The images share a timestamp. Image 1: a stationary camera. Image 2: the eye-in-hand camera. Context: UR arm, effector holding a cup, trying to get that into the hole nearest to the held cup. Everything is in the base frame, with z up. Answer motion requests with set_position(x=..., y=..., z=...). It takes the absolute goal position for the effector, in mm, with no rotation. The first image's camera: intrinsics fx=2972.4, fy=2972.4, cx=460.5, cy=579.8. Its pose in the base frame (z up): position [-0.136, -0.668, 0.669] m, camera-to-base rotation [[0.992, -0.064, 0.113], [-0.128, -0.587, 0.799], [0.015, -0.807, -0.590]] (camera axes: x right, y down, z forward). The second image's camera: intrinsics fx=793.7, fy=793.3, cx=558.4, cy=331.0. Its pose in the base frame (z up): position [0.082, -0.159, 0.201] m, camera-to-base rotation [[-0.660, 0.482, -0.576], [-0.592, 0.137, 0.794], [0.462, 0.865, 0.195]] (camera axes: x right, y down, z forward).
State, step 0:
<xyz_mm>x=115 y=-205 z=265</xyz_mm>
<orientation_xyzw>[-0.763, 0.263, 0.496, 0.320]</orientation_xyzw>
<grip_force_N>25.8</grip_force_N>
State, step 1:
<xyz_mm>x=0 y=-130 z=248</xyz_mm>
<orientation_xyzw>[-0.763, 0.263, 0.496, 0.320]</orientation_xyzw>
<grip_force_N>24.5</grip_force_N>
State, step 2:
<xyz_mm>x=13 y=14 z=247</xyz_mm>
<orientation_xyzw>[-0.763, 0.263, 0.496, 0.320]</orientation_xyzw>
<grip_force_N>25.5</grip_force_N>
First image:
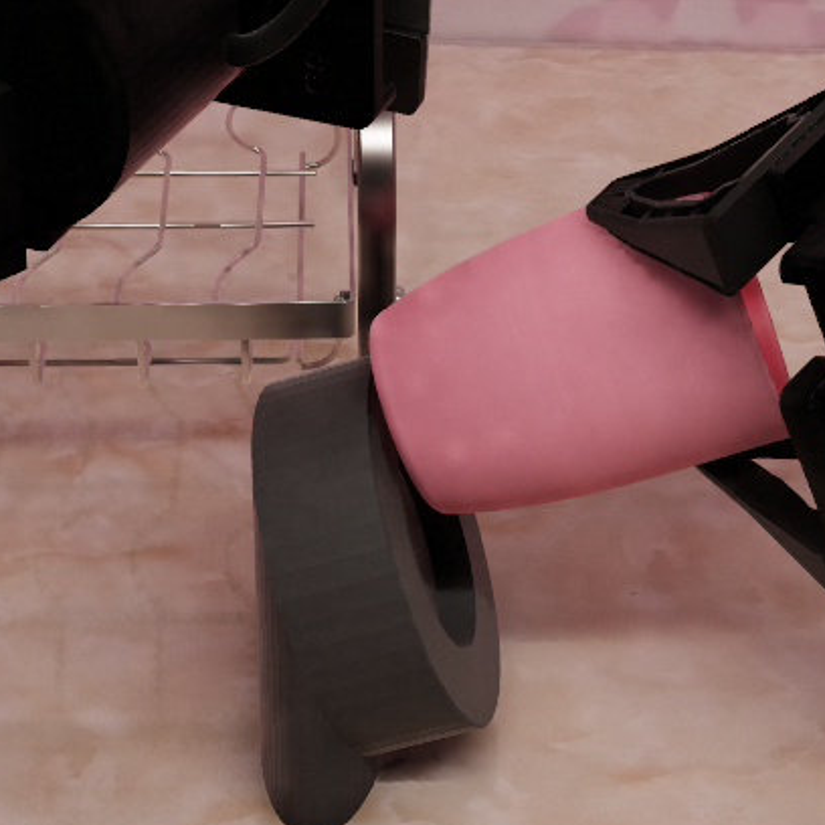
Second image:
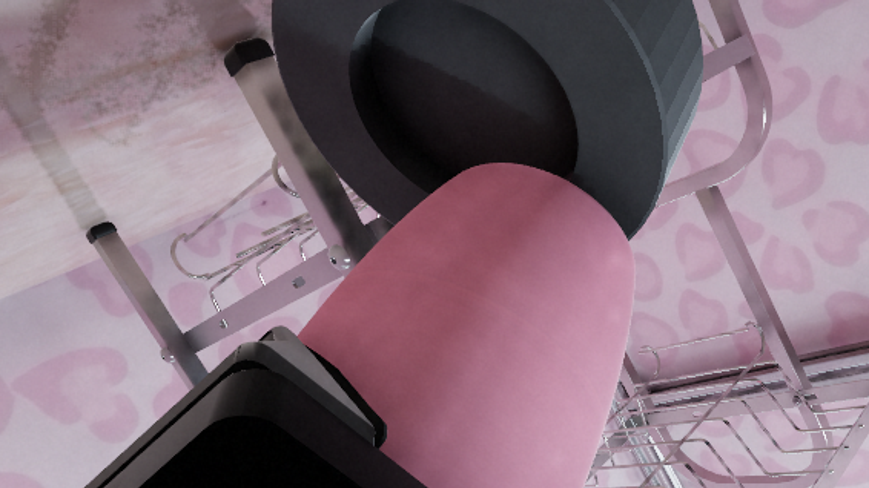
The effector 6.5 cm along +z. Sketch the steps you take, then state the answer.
Now at x=13 y=14 z=247
Move by x=0 y=0 z=65
x: 13 + 0 = 13
y: 14 + 0 = 14
z: 247 + 65 = 312
=> set_position(x=13, y=14, z=312)
